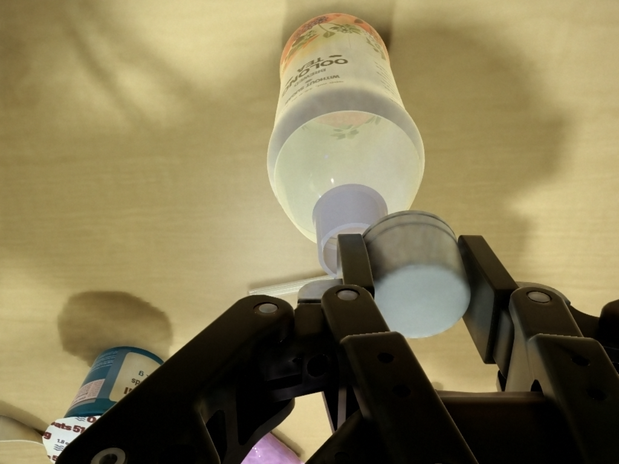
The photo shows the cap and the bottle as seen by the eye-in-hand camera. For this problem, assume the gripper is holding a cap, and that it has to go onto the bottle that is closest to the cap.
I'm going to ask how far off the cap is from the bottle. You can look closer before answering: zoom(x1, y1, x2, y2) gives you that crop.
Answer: zoom(240, 90, 520, 370)
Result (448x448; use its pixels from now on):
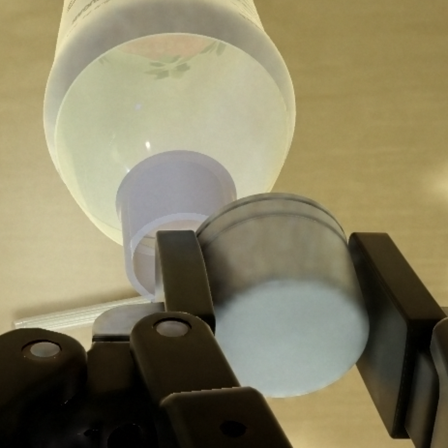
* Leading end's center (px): [265, 256]
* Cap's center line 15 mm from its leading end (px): [276, 306]
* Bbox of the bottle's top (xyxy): [125, 212, 244, 308]
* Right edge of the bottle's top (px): [245, 252]
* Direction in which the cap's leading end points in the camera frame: [0.01, -0.58, 0.82]
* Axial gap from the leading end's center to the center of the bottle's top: 0.0065 m
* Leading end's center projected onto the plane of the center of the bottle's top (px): [260, 237]
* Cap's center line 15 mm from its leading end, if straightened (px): [276, 305]
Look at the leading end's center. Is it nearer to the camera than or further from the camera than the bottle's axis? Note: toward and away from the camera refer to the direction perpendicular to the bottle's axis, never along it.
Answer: Nearer
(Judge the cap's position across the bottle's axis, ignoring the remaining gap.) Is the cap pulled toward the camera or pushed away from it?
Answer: pulled
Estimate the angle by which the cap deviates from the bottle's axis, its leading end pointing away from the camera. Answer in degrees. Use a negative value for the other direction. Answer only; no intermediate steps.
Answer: -1
